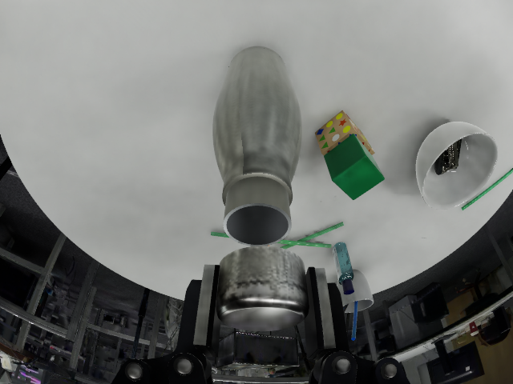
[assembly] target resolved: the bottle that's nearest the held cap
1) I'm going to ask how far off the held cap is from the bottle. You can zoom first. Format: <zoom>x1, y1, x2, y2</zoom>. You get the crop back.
<zoom>140, 170, 320, 350</zoom>
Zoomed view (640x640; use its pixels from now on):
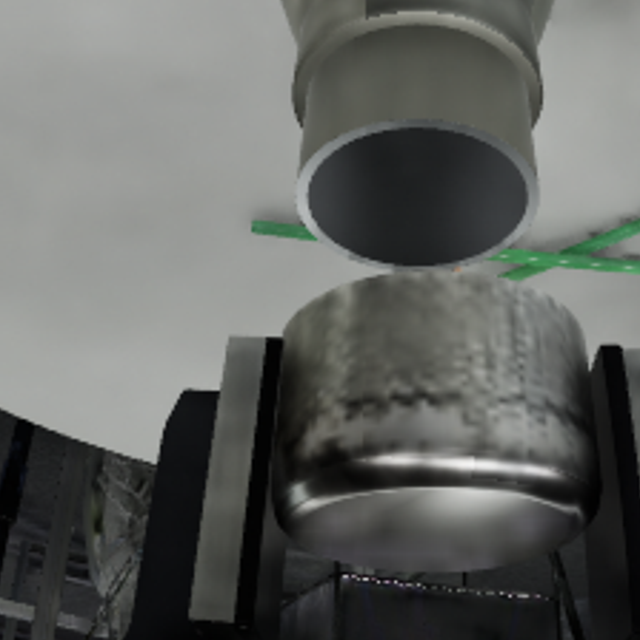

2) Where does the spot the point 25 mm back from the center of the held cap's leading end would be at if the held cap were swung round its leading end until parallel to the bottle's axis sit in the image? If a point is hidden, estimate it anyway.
(435,526)

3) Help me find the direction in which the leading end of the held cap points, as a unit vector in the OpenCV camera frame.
[0.00, -0.68, 0.73]

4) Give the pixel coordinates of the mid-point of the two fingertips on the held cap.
(432,372)

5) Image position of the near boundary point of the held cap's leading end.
(432,259)

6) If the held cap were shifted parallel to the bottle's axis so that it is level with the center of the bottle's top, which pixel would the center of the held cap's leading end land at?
(431,251)

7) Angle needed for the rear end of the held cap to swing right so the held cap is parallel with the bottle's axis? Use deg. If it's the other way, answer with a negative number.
0

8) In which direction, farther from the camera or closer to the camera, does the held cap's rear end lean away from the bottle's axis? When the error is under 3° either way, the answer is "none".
none

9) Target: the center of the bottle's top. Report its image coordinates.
(417,203)

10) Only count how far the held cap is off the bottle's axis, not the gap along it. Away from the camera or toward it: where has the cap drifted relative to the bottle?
Away from it

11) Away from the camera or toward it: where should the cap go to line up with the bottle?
Toward it

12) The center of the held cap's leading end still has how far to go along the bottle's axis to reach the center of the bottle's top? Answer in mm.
15 mm

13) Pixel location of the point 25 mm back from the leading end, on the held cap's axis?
(434,525)

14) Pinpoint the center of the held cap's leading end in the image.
(432,346)
